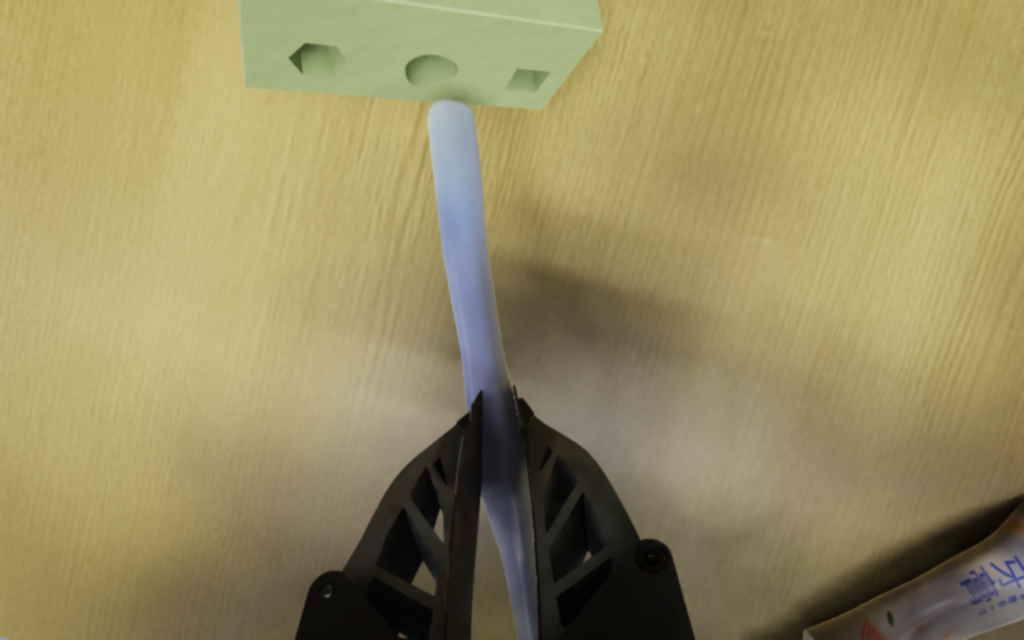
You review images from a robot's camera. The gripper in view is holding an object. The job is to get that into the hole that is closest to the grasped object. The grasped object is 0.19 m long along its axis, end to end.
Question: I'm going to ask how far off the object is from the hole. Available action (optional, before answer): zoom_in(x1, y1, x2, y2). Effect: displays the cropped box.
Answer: zoom_in(290, 0, 610, 320)
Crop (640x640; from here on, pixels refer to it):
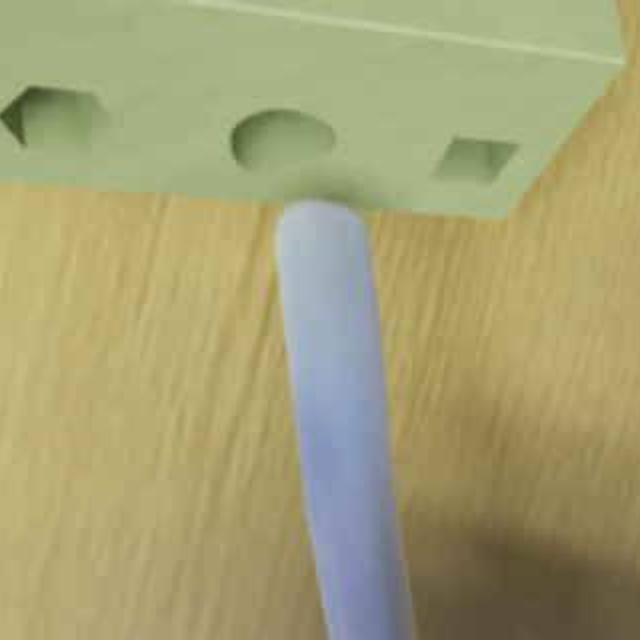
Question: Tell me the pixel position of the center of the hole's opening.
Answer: (281, 143)
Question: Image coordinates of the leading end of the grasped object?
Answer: (315, 214)
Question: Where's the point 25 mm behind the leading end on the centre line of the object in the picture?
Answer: (336, 366)
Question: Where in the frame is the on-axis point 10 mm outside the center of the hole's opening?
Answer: (289, 200)
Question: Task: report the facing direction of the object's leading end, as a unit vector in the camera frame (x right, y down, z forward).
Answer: [-0.14, -0.97, 0.18]
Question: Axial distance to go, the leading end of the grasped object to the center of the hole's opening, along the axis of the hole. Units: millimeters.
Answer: 16 mm
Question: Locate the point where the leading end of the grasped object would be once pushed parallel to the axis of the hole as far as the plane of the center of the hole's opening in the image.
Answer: (301, 118)
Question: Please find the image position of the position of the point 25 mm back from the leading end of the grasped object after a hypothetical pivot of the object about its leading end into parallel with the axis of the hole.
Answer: (337, 366)
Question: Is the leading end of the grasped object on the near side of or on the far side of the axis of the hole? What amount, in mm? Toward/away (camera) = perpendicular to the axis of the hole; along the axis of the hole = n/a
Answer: 6 mm to the near side
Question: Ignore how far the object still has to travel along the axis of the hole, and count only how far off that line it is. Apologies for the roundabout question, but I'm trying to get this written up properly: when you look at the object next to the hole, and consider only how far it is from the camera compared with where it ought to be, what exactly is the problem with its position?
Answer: It's too close to the camera
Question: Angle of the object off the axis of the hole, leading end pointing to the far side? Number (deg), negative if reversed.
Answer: 1
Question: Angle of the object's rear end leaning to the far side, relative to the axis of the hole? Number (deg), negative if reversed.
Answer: -1
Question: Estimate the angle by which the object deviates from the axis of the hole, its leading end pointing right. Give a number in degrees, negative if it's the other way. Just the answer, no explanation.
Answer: 0
